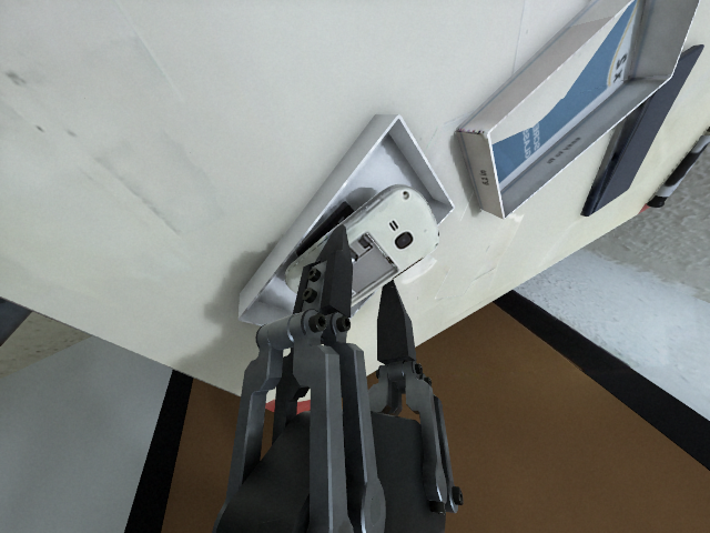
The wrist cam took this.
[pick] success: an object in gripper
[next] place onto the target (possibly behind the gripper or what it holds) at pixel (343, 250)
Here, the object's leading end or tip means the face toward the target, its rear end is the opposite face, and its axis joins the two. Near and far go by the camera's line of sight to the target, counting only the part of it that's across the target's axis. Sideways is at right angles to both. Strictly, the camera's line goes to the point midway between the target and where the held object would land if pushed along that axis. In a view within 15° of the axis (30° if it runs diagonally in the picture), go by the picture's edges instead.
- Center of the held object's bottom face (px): [361, 251]
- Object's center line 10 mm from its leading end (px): [365, 260]
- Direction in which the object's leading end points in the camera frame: [-0.25, -0.62, 0.75]
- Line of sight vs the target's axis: 36°
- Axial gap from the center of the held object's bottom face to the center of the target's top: 18.1 mm
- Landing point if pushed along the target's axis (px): [352, 240]

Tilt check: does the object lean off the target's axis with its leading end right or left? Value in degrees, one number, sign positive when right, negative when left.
8

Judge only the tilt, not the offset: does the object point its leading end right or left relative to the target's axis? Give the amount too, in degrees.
8° right

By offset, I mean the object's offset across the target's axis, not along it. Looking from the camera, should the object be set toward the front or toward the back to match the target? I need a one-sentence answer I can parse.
It should be set toward the back.
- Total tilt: 8°
